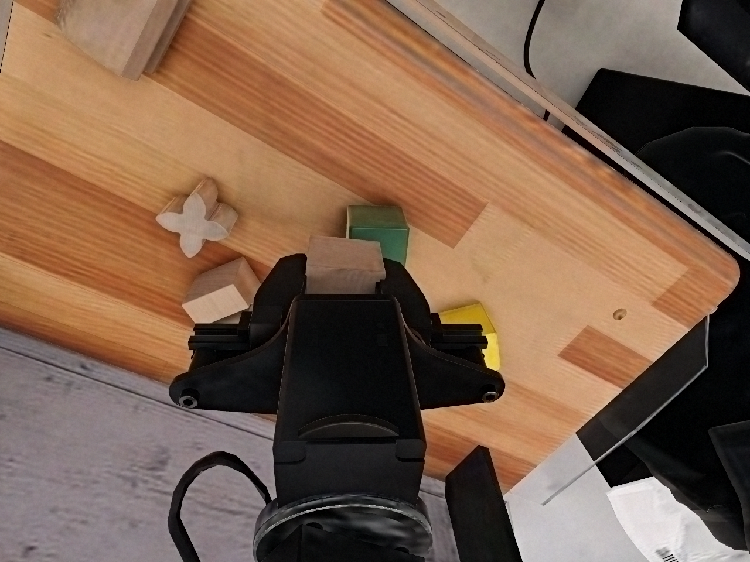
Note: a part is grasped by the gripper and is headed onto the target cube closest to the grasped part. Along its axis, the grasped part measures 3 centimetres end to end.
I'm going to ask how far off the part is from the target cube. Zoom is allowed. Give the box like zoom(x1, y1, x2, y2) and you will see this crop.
zoom(240, 170, 460, 390)
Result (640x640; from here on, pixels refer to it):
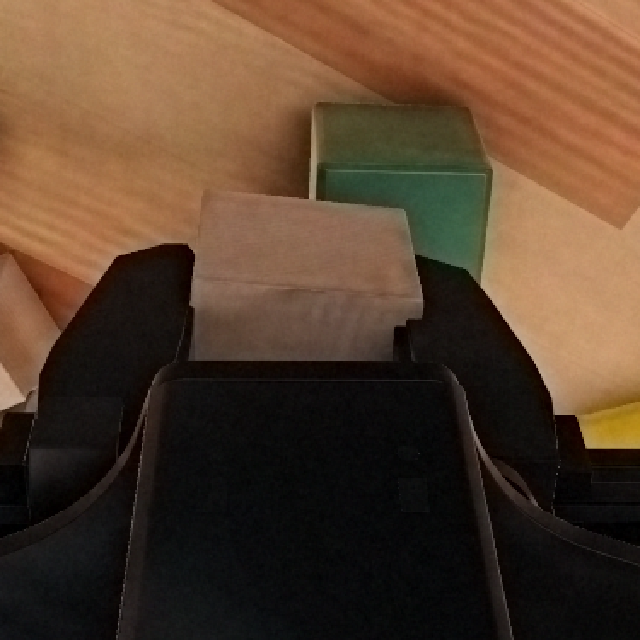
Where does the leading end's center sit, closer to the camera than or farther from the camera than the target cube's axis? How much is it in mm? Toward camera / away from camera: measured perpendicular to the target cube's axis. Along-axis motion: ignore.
Closer, 4.8 mm
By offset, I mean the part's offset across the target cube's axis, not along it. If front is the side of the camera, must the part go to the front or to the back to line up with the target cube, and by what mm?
To the back, 4.8 mm.
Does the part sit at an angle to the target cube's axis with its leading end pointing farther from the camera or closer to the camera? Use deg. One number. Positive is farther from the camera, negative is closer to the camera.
1
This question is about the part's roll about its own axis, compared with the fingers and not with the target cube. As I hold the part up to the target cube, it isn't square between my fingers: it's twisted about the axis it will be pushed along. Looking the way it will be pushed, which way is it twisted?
Clockwise
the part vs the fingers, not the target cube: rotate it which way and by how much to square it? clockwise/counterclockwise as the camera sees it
counterclockwise, 5°
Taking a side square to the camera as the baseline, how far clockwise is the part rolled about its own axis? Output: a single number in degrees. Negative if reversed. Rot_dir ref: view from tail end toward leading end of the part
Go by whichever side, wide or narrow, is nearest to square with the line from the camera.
8
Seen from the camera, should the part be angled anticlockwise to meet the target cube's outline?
Yes
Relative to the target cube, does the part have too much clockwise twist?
Yes.
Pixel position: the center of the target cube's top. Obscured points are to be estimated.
[400, 246]
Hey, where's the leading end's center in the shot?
[294, 283]
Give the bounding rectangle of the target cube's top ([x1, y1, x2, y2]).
[310, 162, 495, 324]
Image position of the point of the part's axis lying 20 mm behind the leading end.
[296, 349]
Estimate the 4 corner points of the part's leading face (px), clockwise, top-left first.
[203, 186], [405, 206], [378, 373], [189, 357]
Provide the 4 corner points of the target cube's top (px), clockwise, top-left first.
[317, 162], [495, 168], [477, 324], [310, 321]
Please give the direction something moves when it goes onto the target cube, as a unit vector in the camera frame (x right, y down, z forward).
[-0.08, -0.50, 0.86]
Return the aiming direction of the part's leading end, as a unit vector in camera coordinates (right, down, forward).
[-0.08, -0.48, 0.87]
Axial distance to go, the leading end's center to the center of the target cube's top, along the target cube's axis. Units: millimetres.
17.9 mm
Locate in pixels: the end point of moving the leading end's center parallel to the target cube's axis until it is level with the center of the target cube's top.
[293, 231]
